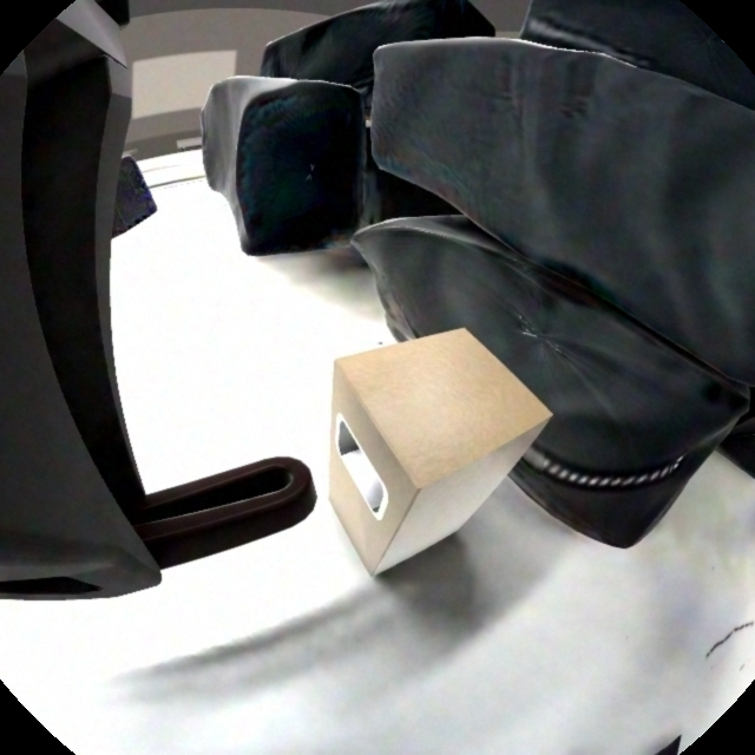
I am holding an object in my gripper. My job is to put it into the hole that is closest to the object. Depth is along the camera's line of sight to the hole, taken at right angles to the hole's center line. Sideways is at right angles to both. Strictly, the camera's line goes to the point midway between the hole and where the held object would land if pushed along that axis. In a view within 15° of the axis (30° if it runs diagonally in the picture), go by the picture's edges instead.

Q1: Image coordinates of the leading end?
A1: (312, 478)
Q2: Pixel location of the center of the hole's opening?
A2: (358, 467)
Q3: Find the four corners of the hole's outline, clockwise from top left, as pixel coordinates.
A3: (340, 416), (385, 490), (376, 516), (338, 449)
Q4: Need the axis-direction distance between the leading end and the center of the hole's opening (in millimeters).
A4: 12.4
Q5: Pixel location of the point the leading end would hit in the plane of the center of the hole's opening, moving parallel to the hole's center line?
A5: (363, 459)
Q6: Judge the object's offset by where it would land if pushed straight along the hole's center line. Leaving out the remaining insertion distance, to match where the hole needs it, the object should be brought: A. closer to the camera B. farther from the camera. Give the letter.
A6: B
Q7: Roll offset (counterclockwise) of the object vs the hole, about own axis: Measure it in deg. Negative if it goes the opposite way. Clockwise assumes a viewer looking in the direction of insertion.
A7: 23
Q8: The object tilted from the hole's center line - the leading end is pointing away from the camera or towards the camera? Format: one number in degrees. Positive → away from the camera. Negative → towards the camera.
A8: -1
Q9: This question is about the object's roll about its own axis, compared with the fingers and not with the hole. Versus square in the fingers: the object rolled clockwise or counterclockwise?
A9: Counterclockwise
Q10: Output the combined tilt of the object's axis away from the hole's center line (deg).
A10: 1
